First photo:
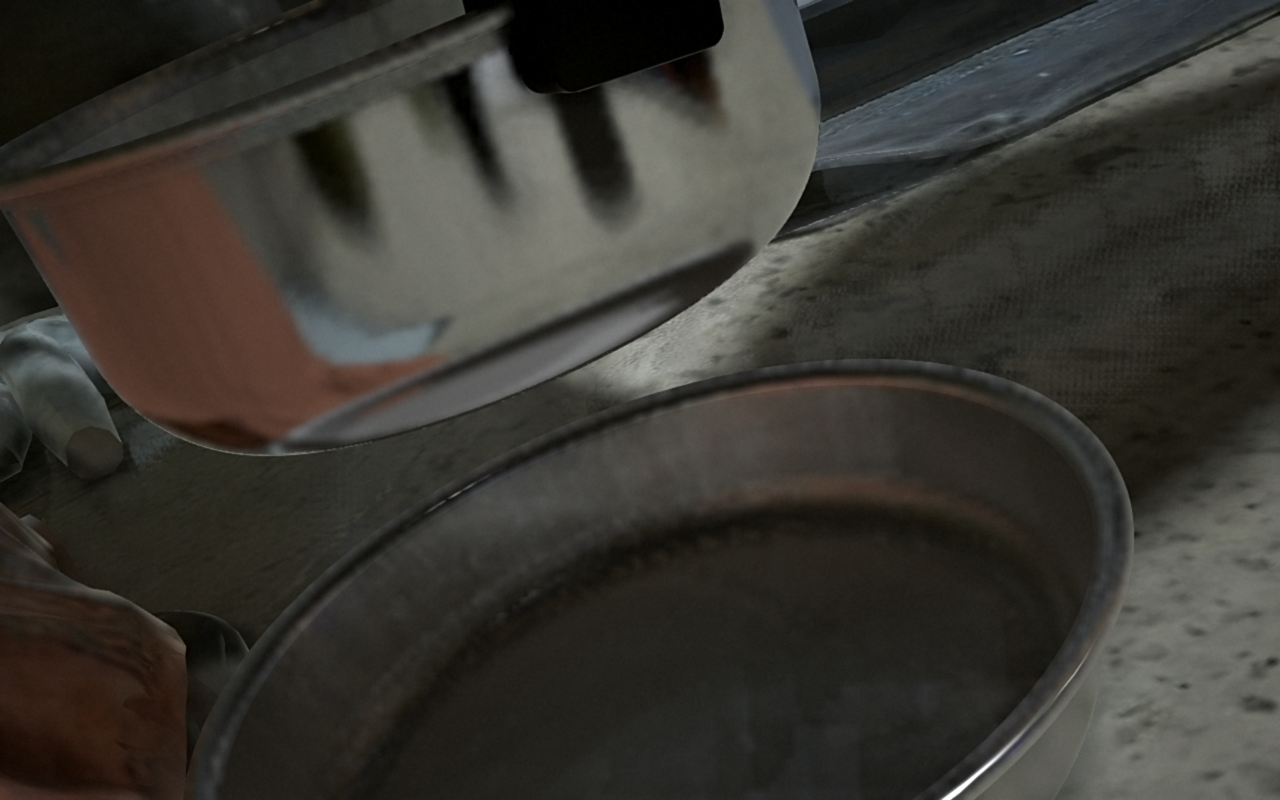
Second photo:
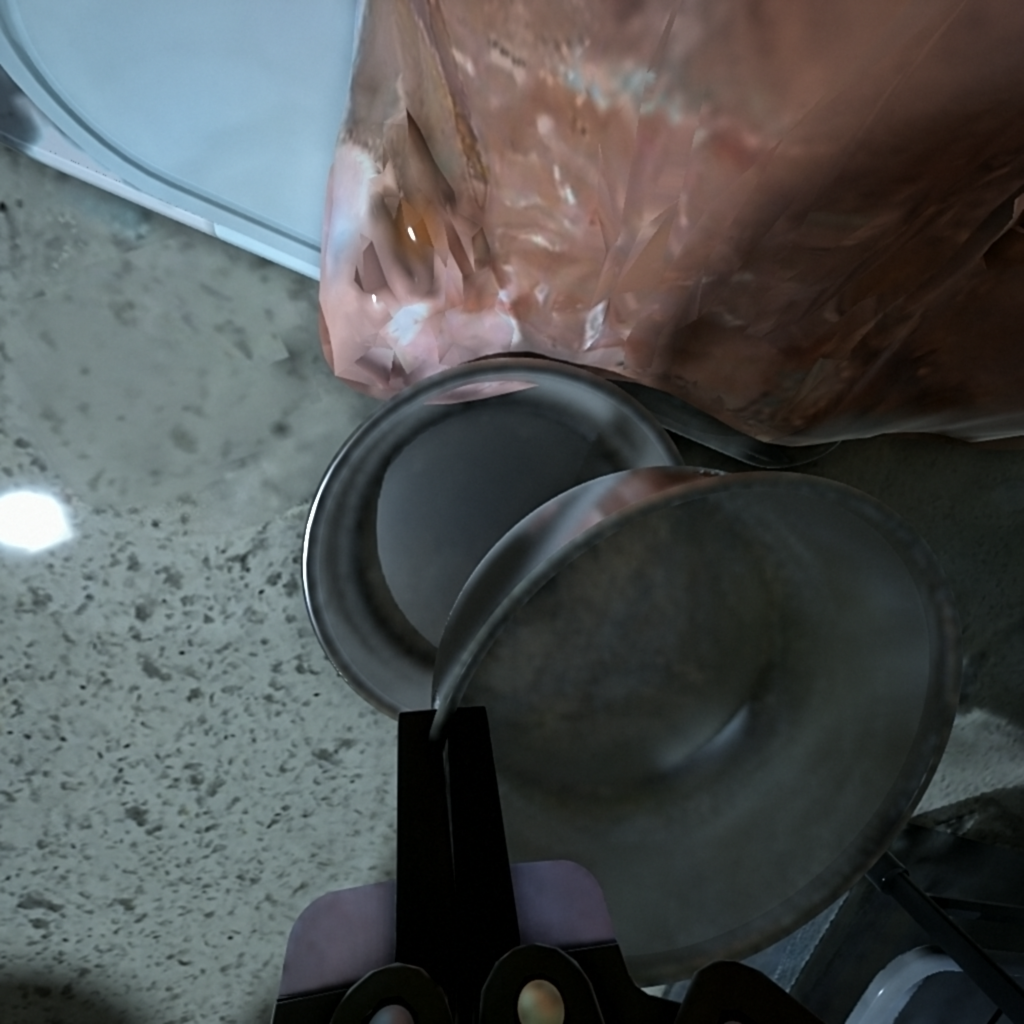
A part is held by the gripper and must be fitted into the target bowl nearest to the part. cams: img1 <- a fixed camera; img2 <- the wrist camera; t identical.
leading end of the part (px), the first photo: (495, 293)
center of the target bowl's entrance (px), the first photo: (633, 591)
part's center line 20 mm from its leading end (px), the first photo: (440, 163)
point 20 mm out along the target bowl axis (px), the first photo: (582, 470)
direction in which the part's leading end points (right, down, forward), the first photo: [0.34, 0.86, 0.37]
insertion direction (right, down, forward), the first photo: [0.34, 0.86, 0.38]
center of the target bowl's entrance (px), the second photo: (517, 569)
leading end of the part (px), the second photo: (624, 650)
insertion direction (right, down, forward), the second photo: [-0.21, -0.26, 0.94]
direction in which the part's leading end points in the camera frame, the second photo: [-0.22, -0.26, 0.94]
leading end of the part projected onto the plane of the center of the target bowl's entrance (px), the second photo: (574, 588)
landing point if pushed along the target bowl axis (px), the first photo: (595, 531)
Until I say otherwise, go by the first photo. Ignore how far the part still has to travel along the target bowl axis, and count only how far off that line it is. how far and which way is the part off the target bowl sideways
2 mm left
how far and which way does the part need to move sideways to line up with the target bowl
2 mm right
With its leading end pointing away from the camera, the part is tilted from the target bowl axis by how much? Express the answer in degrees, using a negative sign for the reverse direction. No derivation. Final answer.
-1
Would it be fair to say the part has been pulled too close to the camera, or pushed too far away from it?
pushed
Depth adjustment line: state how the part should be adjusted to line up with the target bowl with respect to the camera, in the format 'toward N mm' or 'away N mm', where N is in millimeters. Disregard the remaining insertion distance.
toward 22 mm
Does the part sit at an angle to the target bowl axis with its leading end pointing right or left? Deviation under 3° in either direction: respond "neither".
neither
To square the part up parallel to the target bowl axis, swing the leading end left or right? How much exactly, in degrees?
0°
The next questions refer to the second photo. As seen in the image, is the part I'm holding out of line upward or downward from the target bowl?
downward
